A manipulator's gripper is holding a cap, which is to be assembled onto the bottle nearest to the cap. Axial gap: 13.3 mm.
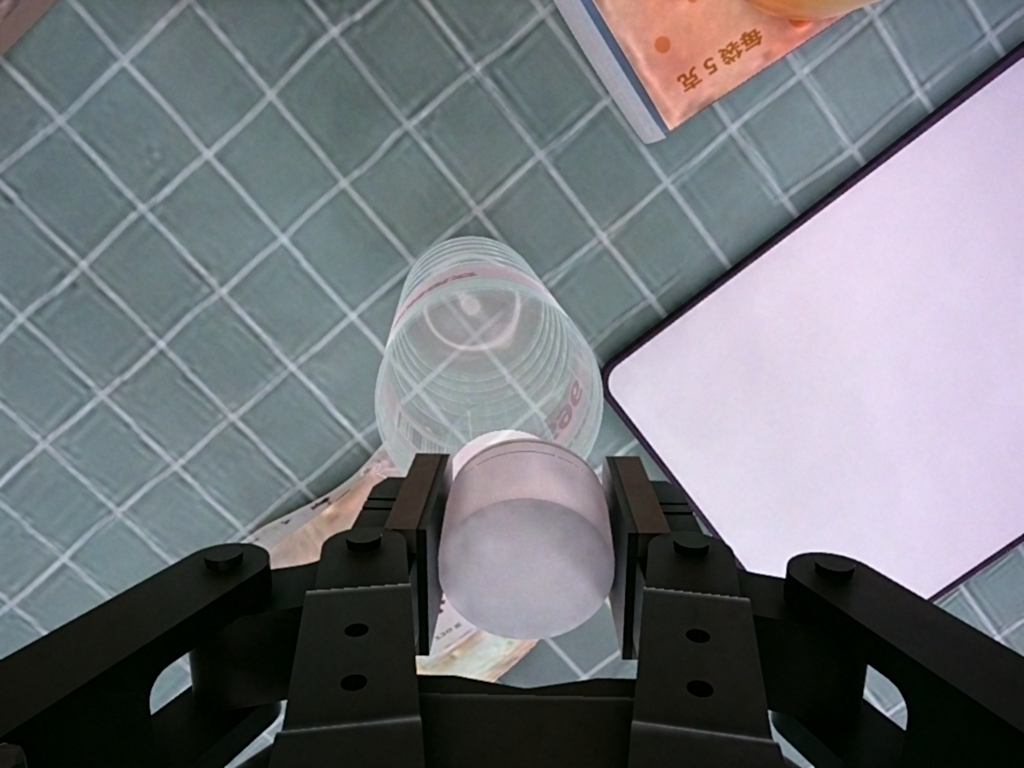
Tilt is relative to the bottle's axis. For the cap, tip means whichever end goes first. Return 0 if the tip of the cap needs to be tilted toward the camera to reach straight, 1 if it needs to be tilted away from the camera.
1
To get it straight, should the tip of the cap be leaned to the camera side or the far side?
Lean it 7° to the far side.
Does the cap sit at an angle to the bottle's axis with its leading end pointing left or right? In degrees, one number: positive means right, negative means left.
7
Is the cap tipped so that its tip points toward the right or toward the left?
Its tip points toward the right.
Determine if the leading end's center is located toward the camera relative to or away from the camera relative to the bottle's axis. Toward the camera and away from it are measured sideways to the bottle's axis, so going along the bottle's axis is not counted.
toward
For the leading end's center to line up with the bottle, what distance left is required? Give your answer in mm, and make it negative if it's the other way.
3
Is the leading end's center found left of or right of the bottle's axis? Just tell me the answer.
right
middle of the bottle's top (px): (506, 488)
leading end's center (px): (526, 506)
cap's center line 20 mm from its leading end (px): (525, 570)
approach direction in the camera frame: [-0.08, -0.28, 0.96]
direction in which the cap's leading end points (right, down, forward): [0.02, -0.41, 0.91]
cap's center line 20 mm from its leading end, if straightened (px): (538, 556)
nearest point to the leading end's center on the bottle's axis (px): (511, 515)
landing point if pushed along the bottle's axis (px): (520, 480)
